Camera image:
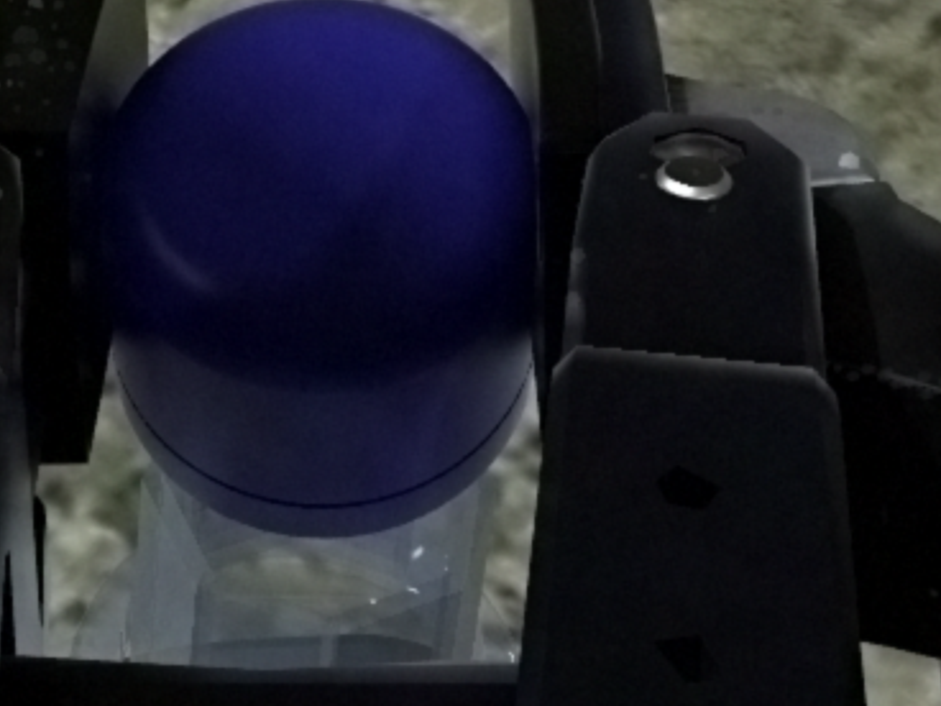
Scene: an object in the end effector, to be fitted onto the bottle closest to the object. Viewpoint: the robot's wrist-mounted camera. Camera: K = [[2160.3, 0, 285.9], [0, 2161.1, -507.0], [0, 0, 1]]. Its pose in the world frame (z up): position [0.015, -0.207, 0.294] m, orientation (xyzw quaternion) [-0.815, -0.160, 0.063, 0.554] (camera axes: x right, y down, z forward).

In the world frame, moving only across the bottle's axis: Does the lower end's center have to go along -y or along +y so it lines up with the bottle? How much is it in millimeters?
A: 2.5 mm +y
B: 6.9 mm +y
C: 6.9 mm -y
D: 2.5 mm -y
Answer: C
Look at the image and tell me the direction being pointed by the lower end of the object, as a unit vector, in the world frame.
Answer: [0.01, 0.26, -0.97]
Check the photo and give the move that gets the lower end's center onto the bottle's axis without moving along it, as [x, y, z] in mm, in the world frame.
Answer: [2.6, -6.9, 0.0]
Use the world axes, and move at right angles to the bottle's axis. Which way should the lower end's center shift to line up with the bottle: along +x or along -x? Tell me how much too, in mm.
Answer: +x, 2.6 mm
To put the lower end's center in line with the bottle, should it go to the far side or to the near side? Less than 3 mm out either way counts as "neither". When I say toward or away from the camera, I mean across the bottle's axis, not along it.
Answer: Near side
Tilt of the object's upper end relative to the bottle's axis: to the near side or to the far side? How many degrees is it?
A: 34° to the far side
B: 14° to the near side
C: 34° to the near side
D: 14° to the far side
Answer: B
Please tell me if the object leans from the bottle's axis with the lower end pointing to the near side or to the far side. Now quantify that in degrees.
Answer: Far side, 14°
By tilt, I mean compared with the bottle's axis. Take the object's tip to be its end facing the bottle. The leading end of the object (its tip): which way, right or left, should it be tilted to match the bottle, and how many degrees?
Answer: Left, 4°
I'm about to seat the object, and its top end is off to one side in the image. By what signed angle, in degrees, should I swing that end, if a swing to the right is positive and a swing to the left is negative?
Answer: 4°
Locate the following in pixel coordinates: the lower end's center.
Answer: (323, 335)
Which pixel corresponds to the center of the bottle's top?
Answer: (321, 480)
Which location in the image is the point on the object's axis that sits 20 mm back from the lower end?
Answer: (319, 154)
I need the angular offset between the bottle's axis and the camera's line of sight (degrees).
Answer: 43°
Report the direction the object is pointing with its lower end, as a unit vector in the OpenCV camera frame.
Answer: [0.02, 0.81, 0.59]
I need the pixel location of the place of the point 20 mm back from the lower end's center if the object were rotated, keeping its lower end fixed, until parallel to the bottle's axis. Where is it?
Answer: (348, 99)
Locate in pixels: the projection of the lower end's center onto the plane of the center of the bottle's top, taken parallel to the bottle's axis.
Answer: (317, 396)
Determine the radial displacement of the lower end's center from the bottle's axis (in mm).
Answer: 7.3 mm
